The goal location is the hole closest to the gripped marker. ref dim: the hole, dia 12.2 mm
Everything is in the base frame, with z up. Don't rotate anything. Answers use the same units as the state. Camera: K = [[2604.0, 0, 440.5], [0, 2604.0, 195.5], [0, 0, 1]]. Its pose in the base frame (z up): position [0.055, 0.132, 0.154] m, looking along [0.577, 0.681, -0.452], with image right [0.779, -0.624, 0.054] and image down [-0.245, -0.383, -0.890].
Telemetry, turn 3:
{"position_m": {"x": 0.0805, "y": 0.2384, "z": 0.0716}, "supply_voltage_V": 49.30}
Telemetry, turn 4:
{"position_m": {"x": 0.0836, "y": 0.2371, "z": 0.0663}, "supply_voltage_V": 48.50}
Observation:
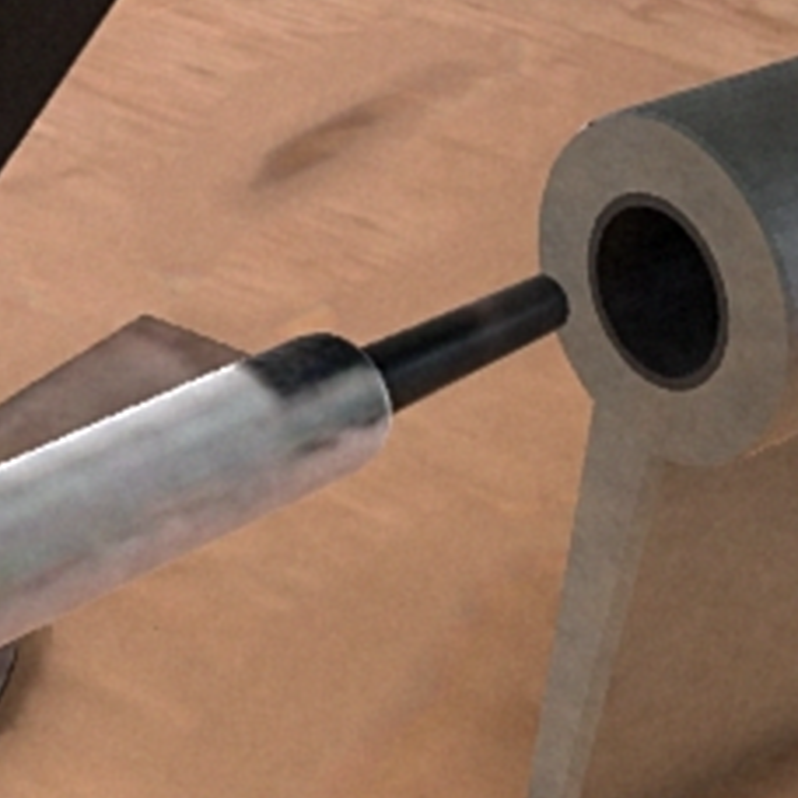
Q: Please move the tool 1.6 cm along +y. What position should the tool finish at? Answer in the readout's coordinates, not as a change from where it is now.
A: {"x": 0.0836, "y": 0.2531, "z": 0.0663}
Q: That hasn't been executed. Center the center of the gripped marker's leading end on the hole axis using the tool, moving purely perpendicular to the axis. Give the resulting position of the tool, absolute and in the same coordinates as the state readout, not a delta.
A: {"x": 0.0836, "y": 0.2343, "z": 0.0661}
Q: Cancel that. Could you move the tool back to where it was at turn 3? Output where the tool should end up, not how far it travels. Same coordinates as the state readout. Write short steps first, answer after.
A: Now at {"x": 0.0836, "y": 0.2371, "z": 0.0663}
Move by {"x": -0.0031, "y": 0.0013, "z": 0.0053}
x: 0.0836 - 0.0031 = 0.0805
y: 0.2371 + 0.0013 = 0.2384
z: 0.0663 + 0.0053 = 0.0716
Final answer: {"x": 0.0805, "y": 0.2384, "z": 0.0716}
